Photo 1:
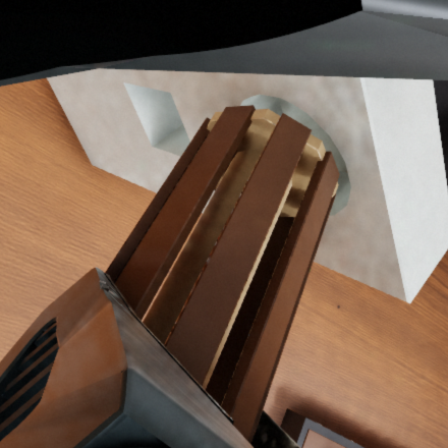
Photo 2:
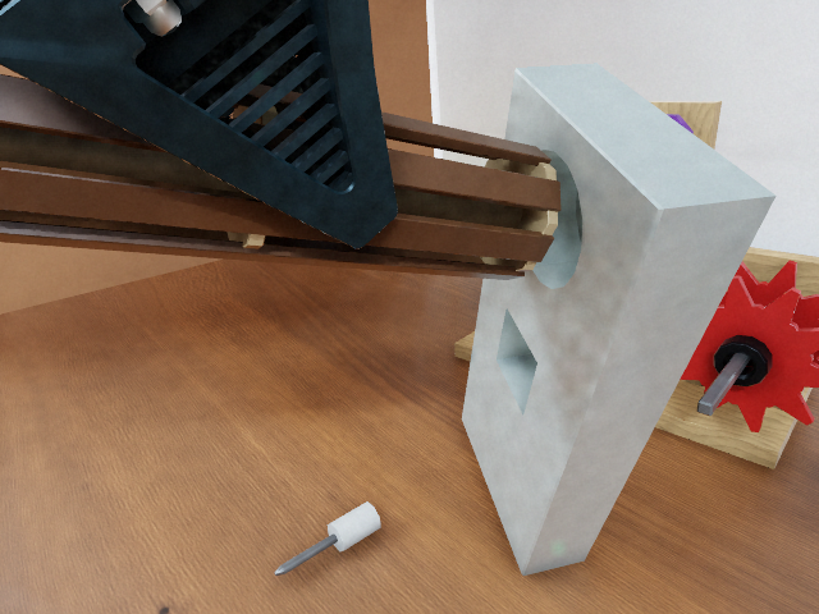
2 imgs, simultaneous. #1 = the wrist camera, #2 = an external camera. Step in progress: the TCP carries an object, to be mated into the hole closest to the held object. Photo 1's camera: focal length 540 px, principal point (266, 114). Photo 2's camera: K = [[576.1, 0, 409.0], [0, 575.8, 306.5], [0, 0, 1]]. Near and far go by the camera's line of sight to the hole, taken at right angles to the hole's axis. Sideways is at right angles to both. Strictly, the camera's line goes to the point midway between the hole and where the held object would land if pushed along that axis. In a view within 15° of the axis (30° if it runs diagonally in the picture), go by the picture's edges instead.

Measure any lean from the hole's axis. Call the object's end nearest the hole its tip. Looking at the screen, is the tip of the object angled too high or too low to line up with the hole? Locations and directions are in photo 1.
Too high
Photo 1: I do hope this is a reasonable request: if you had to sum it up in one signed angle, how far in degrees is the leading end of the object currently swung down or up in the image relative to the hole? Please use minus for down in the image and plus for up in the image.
+17°
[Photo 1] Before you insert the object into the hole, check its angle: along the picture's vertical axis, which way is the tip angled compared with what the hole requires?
Up
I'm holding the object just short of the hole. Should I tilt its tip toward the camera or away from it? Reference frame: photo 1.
Toward the camera.
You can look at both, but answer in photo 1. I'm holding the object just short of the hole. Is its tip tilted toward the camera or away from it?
Away from the camera.
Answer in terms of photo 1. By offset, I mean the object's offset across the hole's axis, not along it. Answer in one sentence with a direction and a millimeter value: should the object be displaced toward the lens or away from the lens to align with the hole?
It should be displaced 4 mm away from the lens.
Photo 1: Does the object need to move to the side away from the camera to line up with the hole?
Yes
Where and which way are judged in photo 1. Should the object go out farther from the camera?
Yes
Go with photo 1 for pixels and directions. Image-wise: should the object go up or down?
Down
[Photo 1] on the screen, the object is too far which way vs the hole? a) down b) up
b
